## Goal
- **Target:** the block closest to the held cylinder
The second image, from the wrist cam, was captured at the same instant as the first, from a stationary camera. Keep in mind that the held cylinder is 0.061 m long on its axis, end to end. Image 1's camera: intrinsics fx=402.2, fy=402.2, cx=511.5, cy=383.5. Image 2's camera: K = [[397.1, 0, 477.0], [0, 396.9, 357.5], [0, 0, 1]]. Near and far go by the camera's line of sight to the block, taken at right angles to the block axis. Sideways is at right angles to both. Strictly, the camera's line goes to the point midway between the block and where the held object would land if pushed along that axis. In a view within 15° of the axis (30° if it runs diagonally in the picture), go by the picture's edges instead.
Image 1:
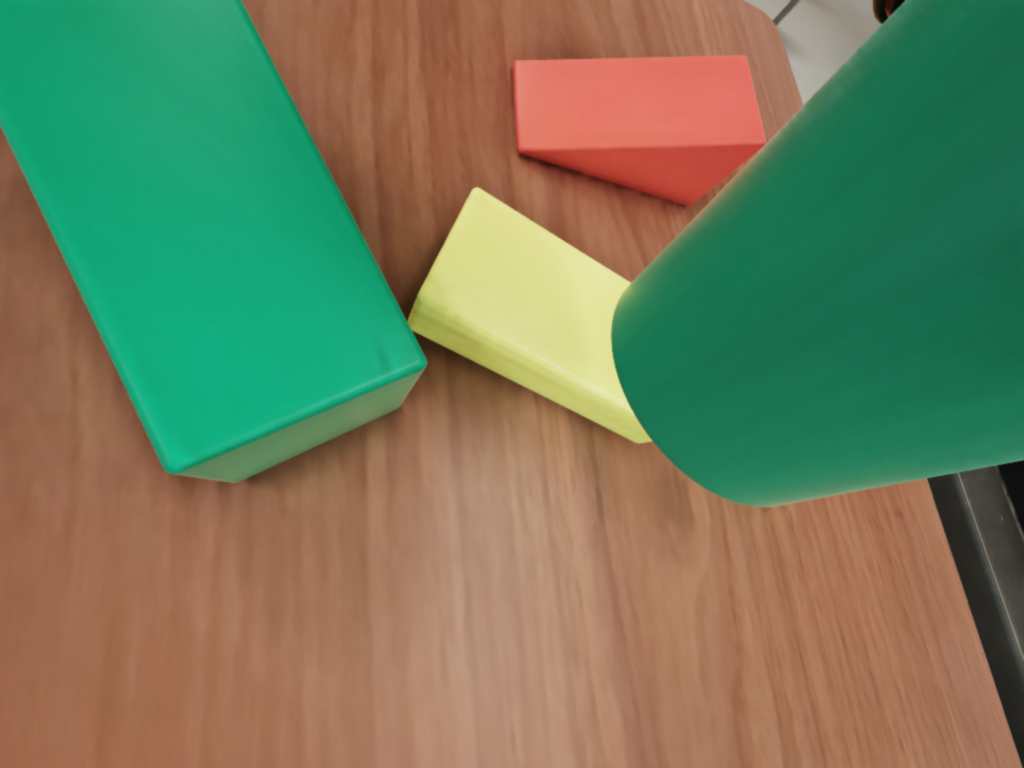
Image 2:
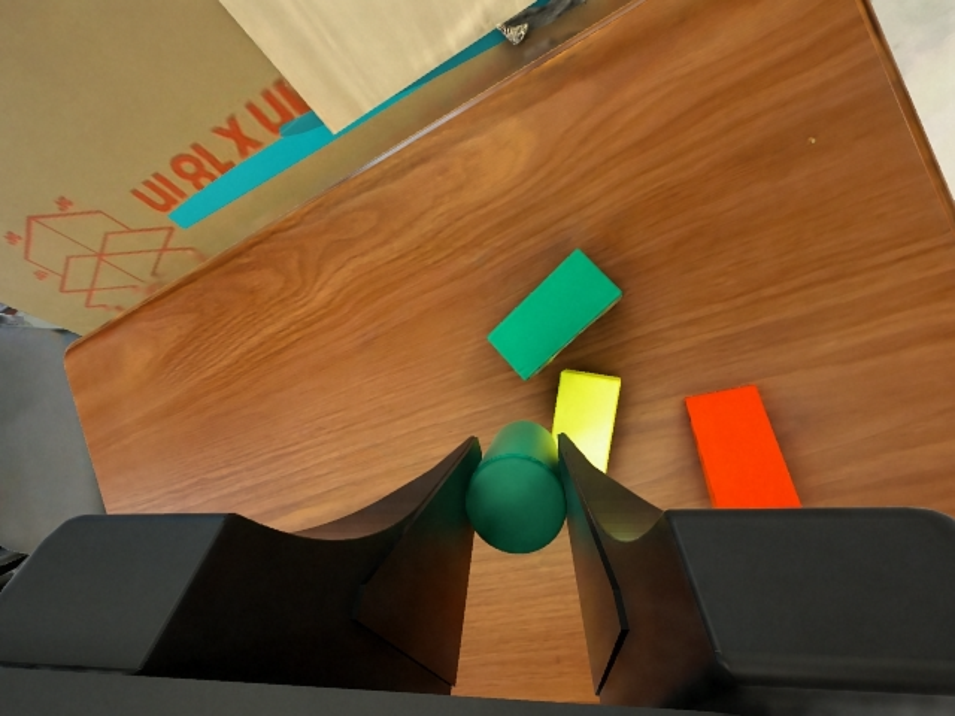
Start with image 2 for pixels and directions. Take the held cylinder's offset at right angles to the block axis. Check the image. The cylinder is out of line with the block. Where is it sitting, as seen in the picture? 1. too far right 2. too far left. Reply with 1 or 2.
2
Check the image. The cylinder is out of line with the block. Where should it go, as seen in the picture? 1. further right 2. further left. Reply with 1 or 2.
1
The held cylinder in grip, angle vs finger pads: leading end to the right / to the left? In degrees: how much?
0°
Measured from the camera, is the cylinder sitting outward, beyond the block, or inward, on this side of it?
Outward
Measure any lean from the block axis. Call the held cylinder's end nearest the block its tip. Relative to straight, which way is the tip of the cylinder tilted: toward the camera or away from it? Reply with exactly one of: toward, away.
away
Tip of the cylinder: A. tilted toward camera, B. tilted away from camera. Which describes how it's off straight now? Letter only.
B
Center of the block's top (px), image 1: (583, 313)
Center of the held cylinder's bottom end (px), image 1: (714, 378)
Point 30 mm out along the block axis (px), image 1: (703, 225)
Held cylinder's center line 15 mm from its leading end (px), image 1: (851, 303)
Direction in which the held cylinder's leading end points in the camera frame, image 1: [-0.38, 0.42, 0.82]
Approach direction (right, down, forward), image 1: [-0.39, 0.24, 0.89]
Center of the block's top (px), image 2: (580, 435)
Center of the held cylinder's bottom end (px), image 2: (523, 453)
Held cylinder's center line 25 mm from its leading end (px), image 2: (521, 471)
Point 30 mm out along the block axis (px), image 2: (574, 453)
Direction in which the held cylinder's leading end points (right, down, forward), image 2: [0.15, -0.03, 0.99]
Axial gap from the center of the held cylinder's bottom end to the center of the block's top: 30.4 mm
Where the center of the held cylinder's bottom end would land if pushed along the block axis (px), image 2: (537, 436)
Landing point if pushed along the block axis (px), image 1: (577, 420)
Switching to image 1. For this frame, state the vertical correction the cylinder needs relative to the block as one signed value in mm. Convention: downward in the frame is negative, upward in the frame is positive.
+17.6 mm
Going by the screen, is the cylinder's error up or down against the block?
The error is down on the screen.
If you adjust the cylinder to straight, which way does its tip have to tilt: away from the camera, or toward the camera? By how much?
Away from the camera, 6 degrees
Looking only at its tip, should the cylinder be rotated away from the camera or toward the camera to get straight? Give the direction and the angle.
Away from the camera, 6°
